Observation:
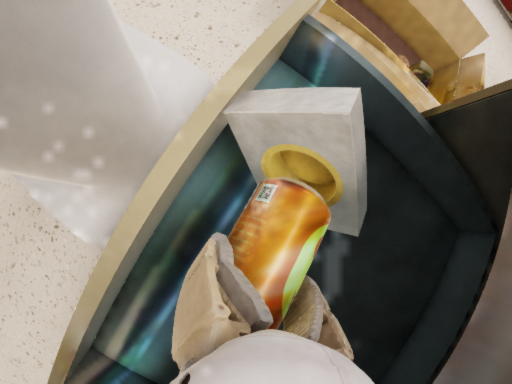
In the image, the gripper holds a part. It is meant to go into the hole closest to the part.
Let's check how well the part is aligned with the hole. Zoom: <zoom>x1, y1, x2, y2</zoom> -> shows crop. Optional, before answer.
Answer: <zoom>210, 140, 400, 330</zoom>
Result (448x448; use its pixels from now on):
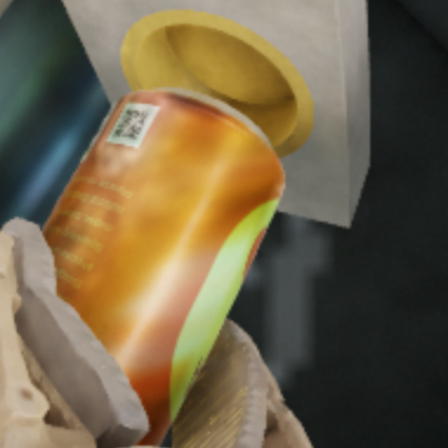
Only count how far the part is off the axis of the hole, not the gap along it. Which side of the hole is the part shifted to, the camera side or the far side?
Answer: The camera side, 7.4 mm.
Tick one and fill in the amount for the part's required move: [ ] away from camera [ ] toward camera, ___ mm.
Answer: Away from camera, 7.4 mm
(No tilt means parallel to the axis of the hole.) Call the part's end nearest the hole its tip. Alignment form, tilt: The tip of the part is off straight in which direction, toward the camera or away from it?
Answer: The tip is off straight by 11° toward the camera.
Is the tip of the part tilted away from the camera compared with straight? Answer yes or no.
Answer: no
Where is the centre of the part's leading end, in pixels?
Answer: [208, 127]
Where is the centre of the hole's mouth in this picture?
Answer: [213, 93]
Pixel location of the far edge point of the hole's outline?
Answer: [191, 134]
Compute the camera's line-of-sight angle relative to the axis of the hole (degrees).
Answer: 53
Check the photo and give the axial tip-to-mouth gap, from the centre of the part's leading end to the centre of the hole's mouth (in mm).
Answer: 20.0
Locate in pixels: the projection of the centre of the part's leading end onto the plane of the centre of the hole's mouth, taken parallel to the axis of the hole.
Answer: [229, 87]
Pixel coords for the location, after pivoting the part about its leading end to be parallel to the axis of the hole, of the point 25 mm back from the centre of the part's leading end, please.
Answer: [177, 183]
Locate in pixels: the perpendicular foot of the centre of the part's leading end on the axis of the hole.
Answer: [192, 131]
